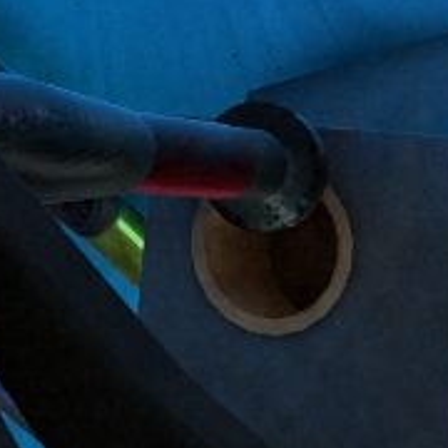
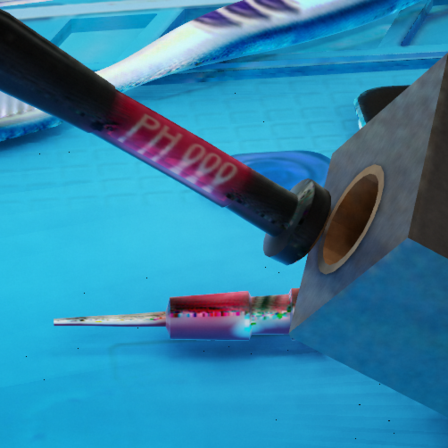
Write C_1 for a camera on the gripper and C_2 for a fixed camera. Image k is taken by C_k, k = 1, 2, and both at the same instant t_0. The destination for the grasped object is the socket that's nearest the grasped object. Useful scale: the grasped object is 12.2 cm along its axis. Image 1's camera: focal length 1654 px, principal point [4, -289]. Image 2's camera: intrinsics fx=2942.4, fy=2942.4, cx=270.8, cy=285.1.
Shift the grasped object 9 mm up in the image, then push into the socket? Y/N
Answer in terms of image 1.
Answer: No. That move goes the wrong way. Swing the grasped object's rear end 3° up in the image, pivoting on its leading end. Shift the grasped object 9 mm down in the image. Then slide it straight in.
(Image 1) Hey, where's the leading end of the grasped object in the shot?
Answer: [272, 166]
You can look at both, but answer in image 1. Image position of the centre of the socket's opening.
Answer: [270, 243]
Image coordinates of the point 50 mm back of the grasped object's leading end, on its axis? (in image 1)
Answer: [75, 149]
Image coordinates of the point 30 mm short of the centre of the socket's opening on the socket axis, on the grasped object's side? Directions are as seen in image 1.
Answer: [160, 227]
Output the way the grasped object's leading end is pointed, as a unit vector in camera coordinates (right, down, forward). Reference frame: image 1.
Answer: [0.50, 0.26, 0.83]
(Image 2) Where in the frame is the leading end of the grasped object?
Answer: [309, 229]
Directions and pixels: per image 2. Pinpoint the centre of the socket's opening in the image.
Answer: [350, 219]
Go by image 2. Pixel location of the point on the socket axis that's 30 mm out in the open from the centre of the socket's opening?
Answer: [195, 136]
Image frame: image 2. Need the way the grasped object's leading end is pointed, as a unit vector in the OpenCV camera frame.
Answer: [0.81, 0.47, 0.35]
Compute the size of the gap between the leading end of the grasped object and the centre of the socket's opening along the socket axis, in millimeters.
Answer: 3 mm
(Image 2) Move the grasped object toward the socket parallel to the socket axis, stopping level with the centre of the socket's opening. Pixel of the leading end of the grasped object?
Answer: [324, 237]
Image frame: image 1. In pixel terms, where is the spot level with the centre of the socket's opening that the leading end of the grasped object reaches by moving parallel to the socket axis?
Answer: [281, 168]
